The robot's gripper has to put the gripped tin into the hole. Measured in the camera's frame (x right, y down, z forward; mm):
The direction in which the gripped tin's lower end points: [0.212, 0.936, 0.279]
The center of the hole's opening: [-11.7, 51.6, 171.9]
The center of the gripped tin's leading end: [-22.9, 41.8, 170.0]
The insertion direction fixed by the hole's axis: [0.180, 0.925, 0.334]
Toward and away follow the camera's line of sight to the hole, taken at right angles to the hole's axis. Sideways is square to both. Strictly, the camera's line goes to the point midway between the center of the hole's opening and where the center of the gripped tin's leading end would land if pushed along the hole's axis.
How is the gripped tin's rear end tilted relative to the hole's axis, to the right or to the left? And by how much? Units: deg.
left, 1.1°
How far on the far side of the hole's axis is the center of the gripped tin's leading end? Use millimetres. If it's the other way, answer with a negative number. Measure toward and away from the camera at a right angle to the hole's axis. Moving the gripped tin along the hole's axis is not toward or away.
4
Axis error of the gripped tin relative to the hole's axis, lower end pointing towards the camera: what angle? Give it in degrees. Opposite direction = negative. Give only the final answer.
3.5
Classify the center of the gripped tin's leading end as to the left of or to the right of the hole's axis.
left
